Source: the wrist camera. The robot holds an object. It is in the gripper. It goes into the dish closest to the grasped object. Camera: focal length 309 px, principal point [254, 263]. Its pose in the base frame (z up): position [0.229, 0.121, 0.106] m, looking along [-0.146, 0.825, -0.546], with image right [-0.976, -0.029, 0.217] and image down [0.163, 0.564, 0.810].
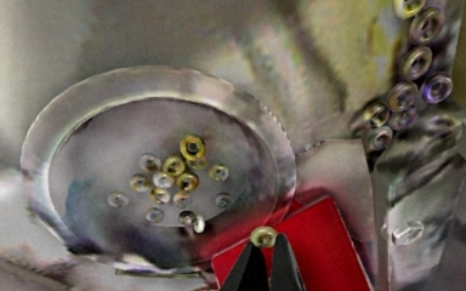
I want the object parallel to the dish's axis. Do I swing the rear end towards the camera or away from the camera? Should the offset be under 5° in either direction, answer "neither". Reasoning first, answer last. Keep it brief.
Leading end at [264, 234]
10 mm back along its center line: [264, 254]
If it were straight, that would be at [270, 253]
The difference has a component of 0.3 px towards the camera
At about 1.49 px/mm, that's 0.3 / 1.49 = 0.2 mm
Its rear end leans asin(0.2 / 10) = 1° that way, so its leading end points away from the camera
=> neither
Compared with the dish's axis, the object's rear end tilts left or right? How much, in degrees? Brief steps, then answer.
Leading end at [264, 234]
10 mm back along its center line: [264, 254]
If it were straight, that would be at [270, 253]
The difference has a component of 5.8 px left
At about 2.57 px/mm, that's 5.8 / 2.57 = 2.3 mm
Its rear end leans asin(2.3 / 10) = 13° that way, so its leading end points right
=> 13° left
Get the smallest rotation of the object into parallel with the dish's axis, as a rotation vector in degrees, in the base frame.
[0, -13, 0]
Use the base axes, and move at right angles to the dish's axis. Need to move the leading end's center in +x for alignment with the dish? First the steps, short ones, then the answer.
Move right ≈ -34.0 mm, along [-1.00, -0.07, 0.00]
Move away from the camera ≈ 0.8 mm, along [-0.07, 1.00, 0.00]
x: -34.0 × -1.0 + 0.8 × -0.07 = 33.9 mm
=> Yes
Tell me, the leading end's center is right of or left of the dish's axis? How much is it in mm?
34.0 mm right
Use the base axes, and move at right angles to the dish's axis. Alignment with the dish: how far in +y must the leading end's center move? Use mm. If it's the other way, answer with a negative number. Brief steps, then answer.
Move right ≈ -34.0 mm, along [-1.00, -0.07, 0.00]
Move away from the camera ≈ 0.8 mm, along [-0.07, 1.00, 0.00]
y: -34.0 × -0.07 + 0.8 × 1.0 = 3.2 mm
=> 3.2
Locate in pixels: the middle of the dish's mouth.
[175, 205]
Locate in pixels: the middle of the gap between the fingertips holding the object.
[270, 244]
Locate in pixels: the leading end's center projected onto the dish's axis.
[180, 251]
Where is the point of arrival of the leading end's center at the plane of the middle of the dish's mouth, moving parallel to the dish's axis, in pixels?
[250, 189]
